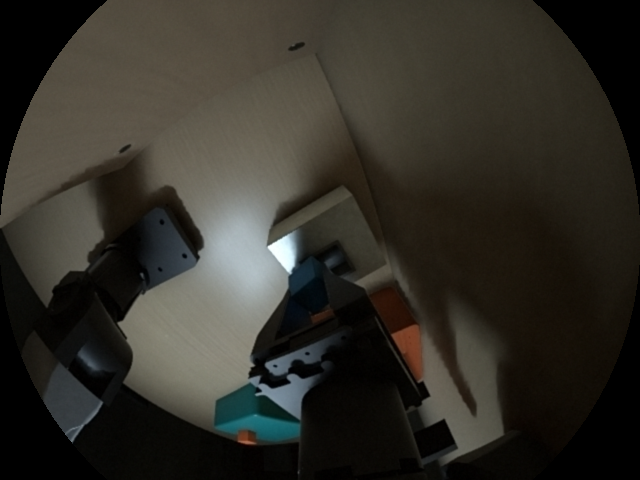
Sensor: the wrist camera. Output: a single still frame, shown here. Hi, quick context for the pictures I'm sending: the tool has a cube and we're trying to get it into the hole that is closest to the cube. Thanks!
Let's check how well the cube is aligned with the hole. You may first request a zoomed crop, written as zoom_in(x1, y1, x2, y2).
zoom_in(230, 210, 360, 340)
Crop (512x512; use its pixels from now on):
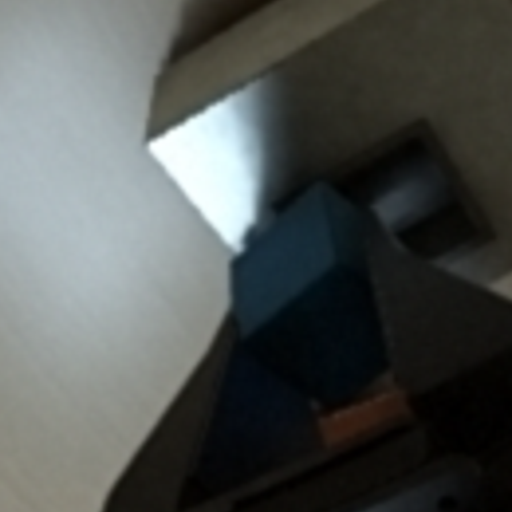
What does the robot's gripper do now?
Twist the cube 13.7° clockwise, as seen from its rear end. Move the cube 17 mm to the right and 3 mm toward the viewer. Then push it straight in.
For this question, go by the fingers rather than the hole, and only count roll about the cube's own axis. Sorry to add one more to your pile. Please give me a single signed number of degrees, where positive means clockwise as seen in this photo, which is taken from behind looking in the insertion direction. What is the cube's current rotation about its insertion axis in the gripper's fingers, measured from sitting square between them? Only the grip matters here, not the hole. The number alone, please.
-13.5
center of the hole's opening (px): (387, 221)
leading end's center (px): (319, 256)
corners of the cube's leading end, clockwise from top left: (226, 261), (320, 177), (410, 249), (318, 325)
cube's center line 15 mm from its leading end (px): (326, 297)
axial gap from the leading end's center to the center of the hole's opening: 3 mm
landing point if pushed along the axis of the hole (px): (318, 248)
